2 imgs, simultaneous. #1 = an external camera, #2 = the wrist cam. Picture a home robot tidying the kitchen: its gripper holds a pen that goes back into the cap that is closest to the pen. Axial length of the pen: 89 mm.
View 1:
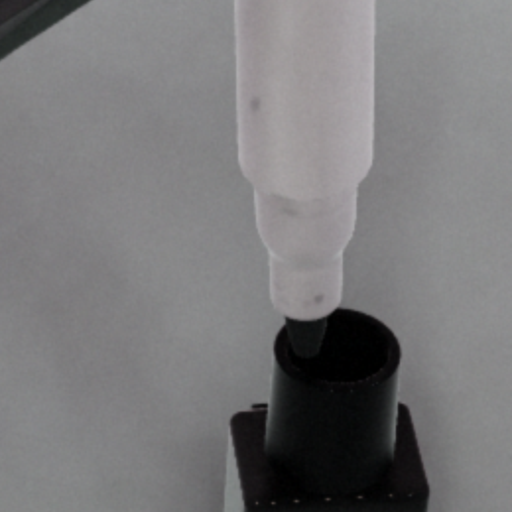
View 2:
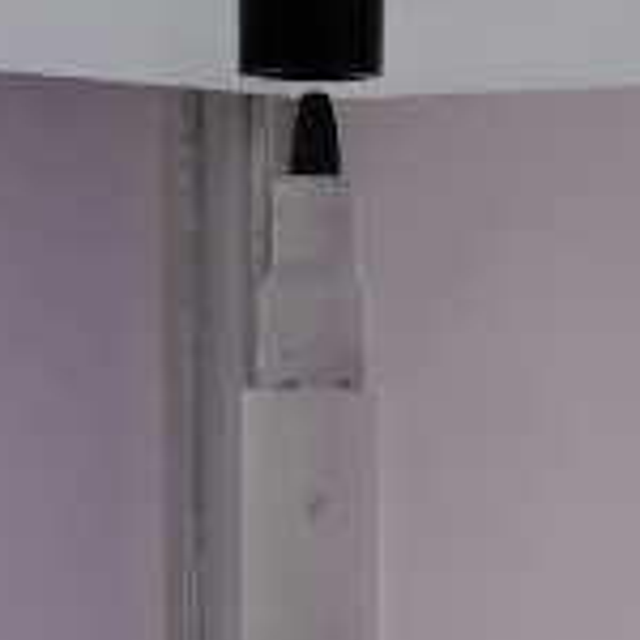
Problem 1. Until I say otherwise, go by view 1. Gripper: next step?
Swing the pen's back end 3° right and 4° away from the camera, pivoting on its leading end. Shift the pen 2.2 mm right and 2.0 mm away from the camera. Then slide it straight in.
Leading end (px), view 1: (306, 351)
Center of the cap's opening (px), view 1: (337, 348)
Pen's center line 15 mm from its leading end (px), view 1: (305, 192)
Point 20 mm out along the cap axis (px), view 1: (355, 124)
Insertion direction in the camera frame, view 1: [-0.07, 0.84, 0.54]
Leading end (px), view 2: (315, 92)
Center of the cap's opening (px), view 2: (310, 76)
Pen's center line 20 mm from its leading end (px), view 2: (313, 417)
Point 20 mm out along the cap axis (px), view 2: (309, 396)
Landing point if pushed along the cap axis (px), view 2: (315, 72)
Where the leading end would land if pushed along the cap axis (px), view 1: (305, 363)
